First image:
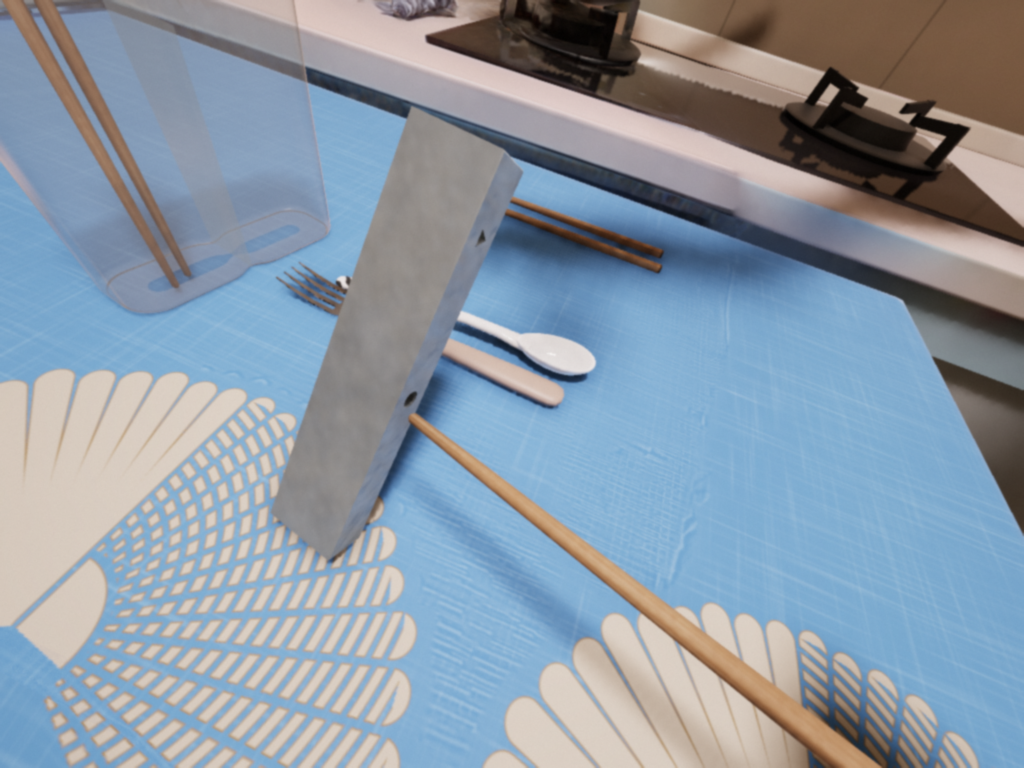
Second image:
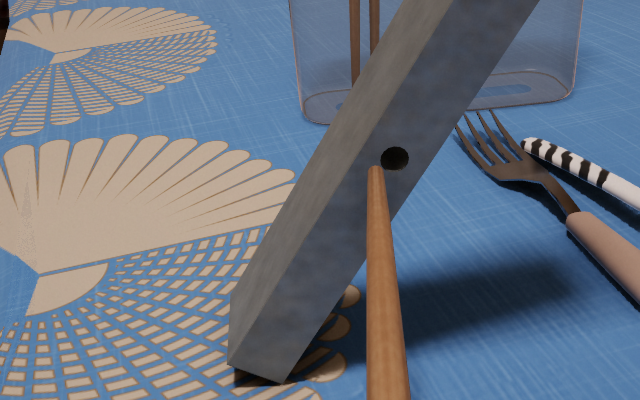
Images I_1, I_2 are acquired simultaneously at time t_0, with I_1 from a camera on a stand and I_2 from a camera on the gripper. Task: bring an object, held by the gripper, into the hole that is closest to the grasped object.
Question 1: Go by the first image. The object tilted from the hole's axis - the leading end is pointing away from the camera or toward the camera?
Away
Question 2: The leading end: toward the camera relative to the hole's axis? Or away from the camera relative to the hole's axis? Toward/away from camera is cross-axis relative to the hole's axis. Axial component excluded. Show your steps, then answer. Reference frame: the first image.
The first image: leading end at (410, 416), hole at (410, 399)
The second image: leading end at (375, 171), hole at (394, 159)
Let g be the gap along the axis, d the offset away from the first image's camera, and s the offset downward in the first image
s ≈ 4.7 mm
In the first image it looks 3.4 mm out along the axis: 0.92 g + 0.39 d - 0.01 s = 3.4
In the second image it looks 1.0 mm out along the axis: 0.47 g + 0.87 d + 0.16 s = 1.0
Solving: g = 4.7 mm, d = -2.3 mm
So: Toward
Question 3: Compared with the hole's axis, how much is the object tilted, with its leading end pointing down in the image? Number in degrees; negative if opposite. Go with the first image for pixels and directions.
-3
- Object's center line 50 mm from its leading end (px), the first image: (526, 507)
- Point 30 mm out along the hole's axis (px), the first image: (479, 446)
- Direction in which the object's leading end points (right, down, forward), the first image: [-0.78, -0.51, 0.36]
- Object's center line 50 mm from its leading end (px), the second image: (381, 281)
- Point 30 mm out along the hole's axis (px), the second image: (419, 225)
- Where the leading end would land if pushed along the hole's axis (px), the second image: (372, 162)
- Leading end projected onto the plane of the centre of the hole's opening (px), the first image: (400, 409)
